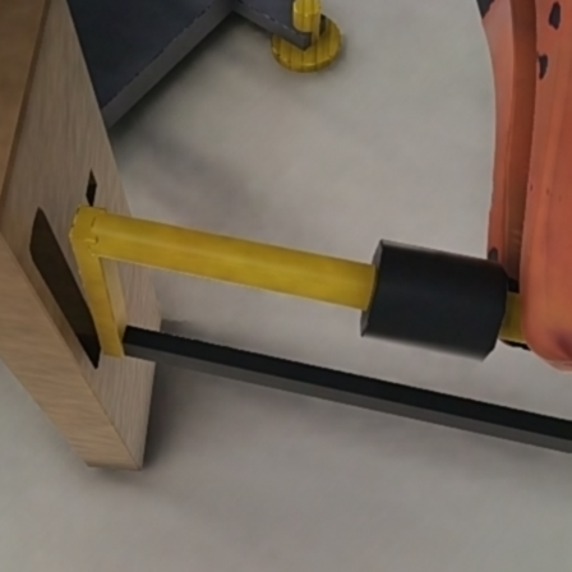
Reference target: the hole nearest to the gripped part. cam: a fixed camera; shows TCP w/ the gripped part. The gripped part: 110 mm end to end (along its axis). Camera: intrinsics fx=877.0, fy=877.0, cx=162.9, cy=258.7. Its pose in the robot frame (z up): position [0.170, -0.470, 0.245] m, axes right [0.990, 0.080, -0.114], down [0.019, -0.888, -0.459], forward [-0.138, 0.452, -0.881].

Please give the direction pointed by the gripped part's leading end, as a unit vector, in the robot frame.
[-0.98, 0.16, 0.09]

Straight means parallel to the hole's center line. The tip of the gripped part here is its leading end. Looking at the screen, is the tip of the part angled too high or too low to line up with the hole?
Too high

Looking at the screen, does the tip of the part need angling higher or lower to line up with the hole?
Lower

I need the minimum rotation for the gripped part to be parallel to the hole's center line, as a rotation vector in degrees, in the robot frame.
[0, -5, 7]

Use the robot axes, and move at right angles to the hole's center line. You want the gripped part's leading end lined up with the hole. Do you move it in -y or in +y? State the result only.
-y

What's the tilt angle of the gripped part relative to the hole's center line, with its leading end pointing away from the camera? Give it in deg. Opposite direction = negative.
-2

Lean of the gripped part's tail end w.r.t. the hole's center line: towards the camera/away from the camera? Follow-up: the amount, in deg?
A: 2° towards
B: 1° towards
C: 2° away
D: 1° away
C

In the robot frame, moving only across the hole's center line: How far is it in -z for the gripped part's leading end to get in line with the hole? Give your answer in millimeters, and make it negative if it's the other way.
2

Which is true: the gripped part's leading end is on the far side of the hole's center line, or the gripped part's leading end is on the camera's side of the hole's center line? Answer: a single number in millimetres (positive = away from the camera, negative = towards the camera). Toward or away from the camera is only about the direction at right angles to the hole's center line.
-1

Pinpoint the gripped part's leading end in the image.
(92, 291)

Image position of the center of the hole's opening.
(71, 300)

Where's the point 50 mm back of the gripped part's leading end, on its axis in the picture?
(368, 349)

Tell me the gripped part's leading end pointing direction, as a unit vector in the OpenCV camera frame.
[-0.97, -0.20, 0.13]

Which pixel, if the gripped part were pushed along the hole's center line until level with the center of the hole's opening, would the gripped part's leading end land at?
(70, 290)
